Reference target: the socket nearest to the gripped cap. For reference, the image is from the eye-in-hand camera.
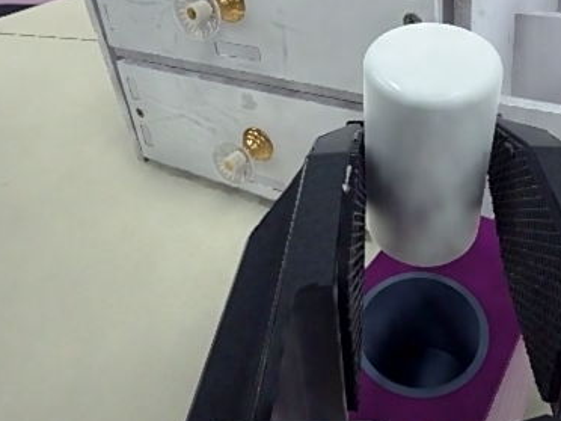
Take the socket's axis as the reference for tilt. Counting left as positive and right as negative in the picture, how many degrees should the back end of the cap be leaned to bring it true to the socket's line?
3.9°
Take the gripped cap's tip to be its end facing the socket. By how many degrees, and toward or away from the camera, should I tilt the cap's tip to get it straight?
11.1 degrees, toward the camera.
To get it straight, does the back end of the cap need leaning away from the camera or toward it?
Away from the camera
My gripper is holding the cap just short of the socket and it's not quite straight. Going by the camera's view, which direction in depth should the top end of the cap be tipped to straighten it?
Away from the camera
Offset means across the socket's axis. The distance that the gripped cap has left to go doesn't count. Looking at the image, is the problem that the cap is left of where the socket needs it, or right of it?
It's right of it.
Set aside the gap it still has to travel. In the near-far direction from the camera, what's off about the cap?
It's too far from the camera.
